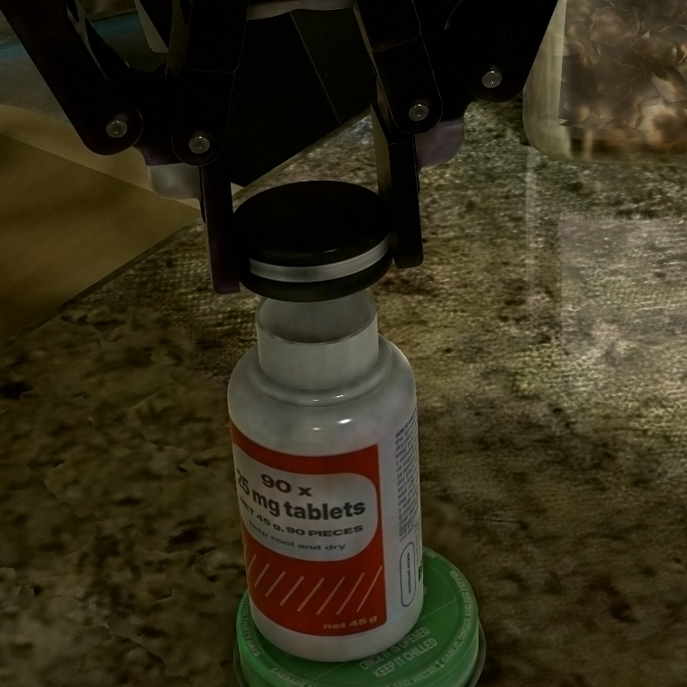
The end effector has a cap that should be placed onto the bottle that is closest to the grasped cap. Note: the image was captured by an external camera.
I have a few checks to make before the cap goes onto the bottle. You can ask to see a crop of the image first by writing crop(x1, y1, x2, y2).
crop(200, 160, 470, 430)
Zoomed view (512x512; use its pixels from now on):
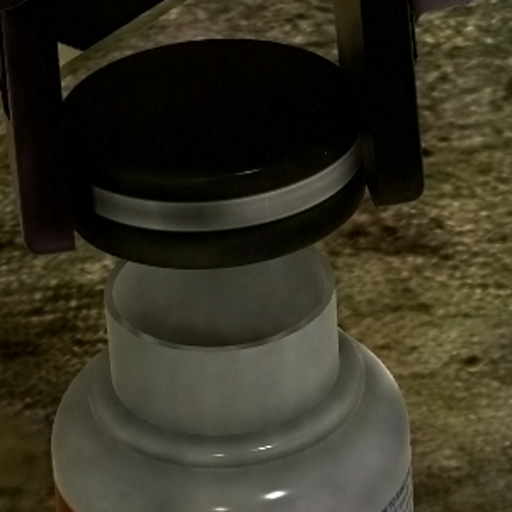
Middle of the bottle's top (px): [219, 285]
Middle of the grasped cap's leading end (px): [215, 197]
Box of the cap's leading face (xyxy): [65, 127, 365, 271]
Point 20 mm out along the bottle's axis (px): [209, 161]
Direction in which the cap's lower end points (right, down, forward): [0.07, 0.86, 0.51]
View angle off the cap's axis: 62°
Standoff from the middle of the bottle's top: 17 mm
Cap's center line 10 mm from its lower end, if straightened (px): [210, 132]
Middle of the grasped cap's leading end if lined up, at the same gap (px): [211, 179]
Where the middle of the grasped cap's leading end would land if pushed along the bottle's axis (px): [224, 303]
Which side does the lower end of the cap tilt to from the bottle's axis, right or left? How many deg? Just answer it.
1° right
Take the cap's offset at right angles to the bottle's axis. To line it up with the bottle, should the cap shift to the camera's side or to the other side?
the other side
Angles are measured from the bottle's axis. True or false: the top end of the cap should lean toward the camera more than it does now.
True
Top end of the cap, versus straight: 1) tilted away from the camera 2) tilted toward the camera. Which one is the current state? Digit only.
1
